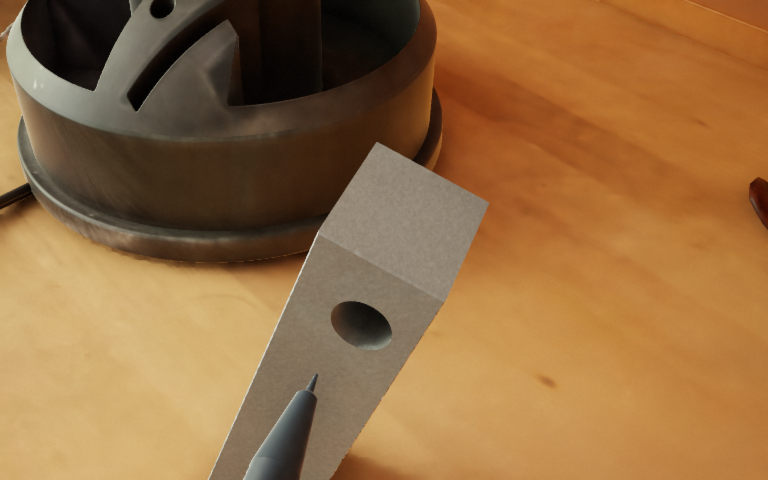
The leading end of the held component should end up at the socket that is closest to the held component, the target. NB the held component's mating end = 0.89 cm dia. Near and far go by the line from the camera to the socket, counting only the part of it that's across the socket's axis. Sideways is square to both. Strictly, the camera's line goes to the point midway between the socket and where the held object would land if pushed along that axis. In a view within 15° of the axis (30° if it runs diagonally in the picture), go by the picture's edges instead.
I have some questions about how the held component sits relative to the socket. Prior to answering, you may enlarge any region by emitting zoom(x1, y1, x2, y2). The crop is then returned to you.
zoom(210, 190, 500, 480)
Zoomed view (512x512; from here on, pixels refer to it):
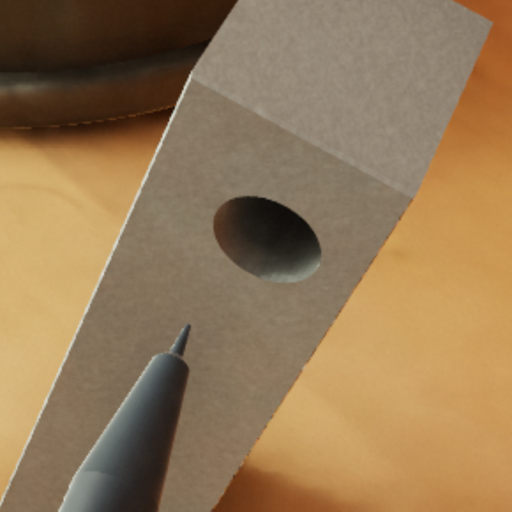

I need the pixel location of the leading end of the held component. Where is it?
(189, 324)

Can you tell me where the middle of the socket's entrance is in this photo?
(266, 240)

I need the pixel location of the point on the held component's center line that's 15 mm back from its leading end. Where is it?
(135, 450)

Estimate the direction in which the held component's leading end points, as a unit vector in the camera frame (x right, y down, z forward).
[0.31, -0.74, 0.59]

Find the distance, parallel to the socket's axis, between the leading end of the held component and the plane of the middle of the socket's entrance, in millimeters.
16.5 mm

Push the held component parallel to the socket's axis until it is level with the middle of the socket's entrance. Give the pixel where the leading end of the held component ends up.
(247, 219)

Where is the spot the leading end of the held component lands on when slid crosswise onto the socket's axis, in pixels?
(210, 345)

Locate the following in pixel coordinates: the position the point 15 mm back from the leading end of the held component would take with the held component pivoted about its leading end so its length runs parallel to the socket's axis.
(128, 433)

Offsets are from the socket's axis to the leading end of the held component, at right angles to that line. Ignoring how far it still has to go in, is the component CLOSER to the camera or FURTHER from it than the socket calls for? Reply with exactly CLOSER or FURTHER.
CLOSER

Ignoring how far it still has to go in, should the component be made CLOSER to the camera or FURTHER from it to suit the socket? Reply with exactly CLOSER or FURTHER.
FURTHER

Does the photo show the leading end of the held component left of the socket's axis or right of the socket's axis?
left

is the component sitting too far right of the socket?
no

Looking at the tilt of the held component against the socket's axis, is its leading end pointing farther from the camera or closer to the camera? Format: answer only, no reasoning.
closer

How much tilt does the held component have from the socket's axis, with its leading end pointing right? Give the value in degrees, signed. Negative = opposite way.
-5

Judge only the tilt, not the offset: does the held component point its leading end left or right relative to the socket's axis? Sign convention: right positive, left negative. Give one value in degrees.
-5
